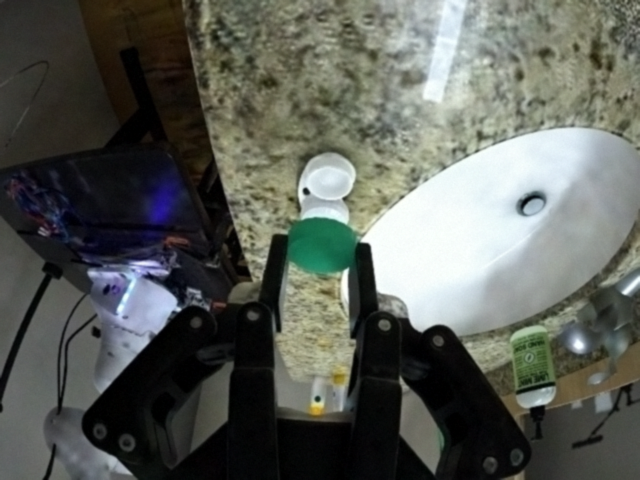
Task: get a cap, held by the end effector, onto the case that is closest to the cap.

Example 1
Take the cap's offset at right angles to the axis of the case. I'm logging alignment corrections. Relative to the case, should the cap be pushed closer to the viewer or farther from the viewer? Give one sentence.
It should be pushed farther from the viewer.
